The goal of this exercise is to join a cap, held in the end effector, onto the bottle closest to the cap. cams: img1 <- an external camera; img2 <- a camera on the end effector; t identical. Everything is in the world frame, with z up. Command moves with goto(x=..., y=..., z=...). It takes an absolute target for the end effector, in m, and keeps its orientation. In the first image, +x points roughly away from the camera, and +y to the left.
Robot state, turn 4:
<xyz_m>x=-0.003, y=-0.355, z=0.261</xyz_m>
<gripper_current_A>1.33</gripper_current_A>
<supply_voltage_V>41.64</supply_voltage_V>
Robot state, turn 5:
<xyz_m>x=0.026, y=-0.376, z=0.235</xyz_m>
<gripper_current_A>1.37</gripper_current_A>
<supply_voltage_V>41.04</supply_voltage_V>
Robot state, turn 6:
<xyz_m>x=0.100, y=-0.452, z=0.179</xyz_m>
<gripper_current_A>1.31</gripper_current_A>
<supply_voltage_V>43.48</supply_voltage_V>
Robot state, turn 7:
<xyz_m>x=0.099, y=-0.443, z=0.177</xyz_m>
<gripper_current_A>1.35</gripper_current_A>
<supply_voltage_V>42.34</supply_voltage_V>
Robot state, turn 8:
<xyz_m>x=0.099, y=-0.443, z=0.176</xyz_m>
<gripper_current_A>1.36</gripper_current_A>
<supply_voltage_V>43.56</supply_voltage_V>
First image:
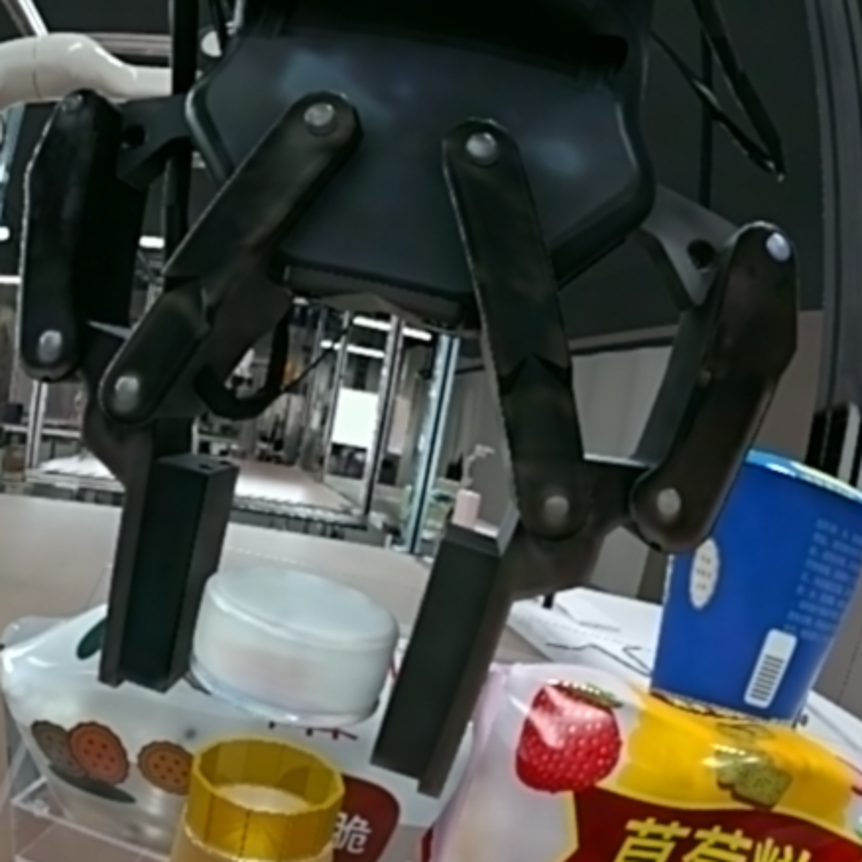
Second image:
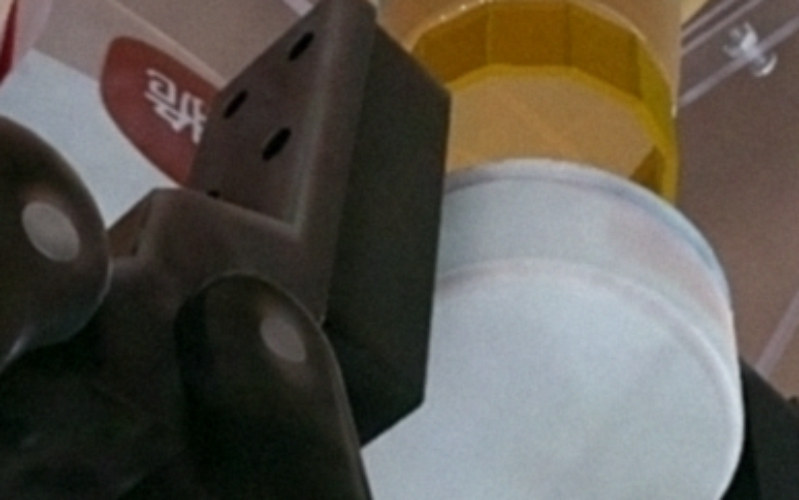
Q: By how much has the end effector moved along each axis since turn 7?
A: x=0.000, y=0.000, z=-0.001
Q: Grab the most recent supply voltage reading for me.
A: 43.56 V
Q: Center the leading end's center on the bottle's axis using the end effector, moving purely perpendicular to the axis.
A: goto(x=0.099, y=-0.443, z=0.176)
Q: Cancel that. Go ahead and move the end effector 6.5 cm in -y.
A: goto(x=0.099, y=-0.508, z=0.176)
